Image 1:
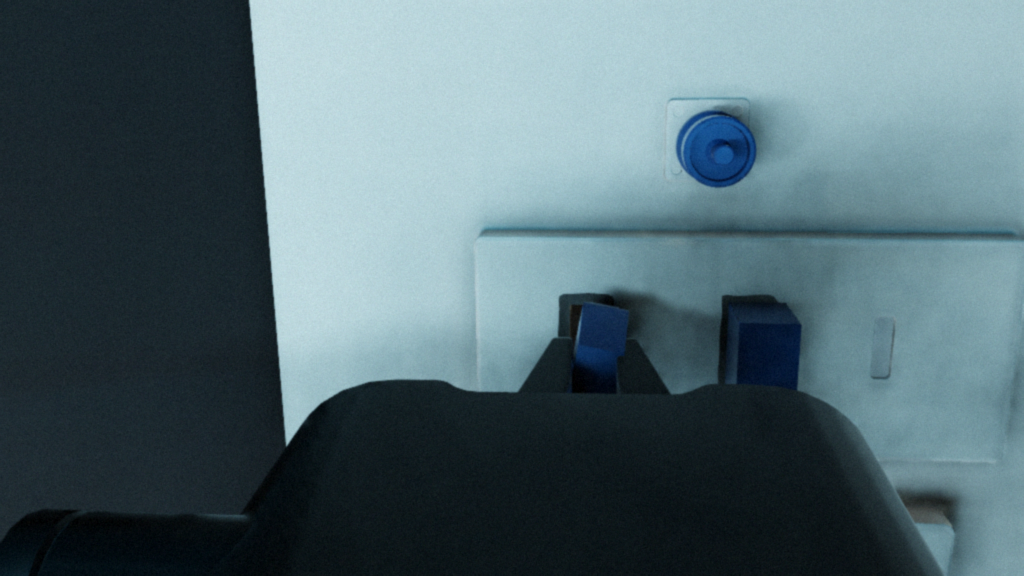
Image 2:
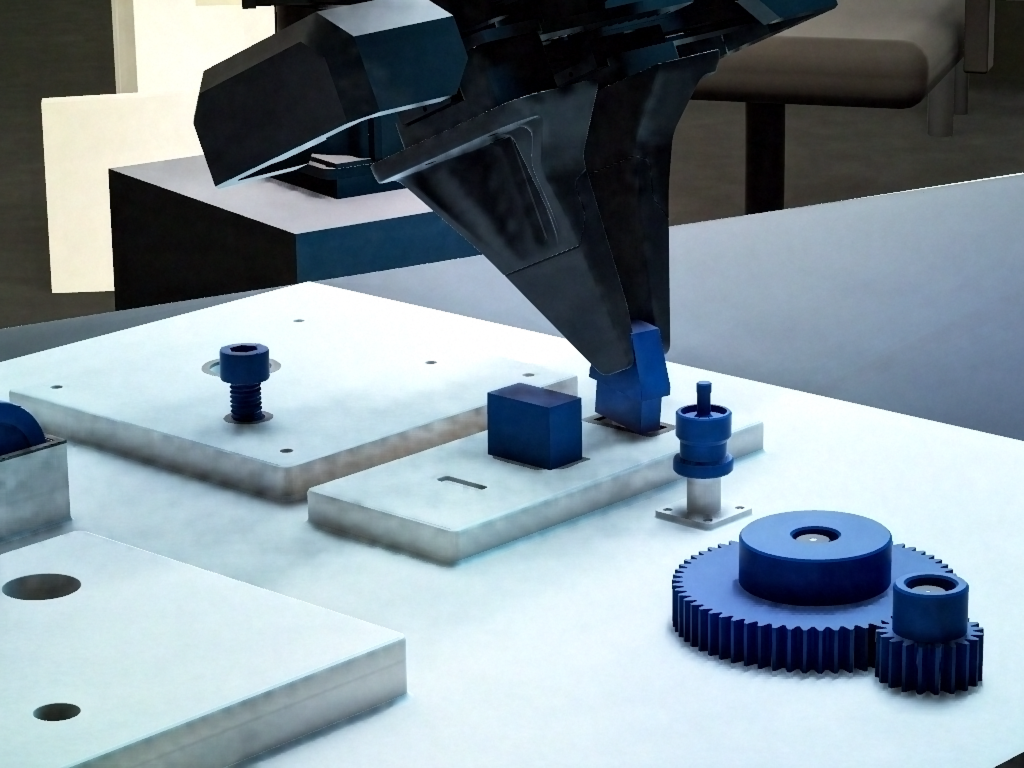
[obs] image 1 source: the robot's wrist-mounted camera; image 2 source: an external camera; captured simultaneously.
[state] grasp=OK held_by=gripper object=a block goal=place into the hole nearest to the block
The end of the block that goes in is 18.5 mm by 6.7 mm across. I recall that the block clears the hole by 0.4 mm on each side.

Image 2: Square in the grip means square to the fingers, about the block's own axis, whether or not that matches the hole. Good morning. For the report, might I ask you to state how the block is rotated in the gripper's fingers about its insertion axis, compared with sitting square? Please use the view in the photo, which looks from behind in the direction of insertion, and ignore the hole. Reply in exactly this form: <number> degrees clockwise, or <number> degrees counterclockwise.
11 degrees clockwise

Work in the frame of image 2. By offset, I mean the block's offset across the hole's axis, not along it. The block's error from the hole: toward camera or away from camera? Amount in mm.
Toward camera, 2 mm.

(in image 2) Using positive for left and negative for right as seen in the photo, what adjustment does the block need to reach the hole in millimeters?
-1 mm

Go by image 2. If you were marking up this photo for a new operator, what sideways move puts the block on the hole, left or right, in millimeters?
Right, 1 mm

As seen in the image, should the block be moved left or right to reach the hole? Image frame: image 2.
Right

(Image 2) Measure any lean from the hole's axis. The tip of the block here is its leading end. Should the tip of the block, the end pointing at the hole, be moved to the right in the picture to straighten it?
Yes

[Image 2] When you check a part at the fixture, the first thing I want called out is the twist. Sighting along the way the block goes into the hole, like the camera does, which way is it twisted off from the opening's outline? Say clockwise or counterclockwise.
clockwise

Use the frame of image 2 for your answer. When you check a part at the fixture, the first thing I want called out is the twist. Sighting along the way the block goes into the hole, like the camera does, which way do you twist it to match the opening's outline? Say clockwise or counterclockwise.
counterclockwise

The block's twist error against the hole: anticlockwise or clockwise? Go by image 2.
The twist error is clockwise.

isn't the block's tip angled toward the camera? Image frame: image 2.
no

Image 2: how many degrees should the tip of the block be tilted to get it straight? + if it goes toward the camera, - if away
+4°
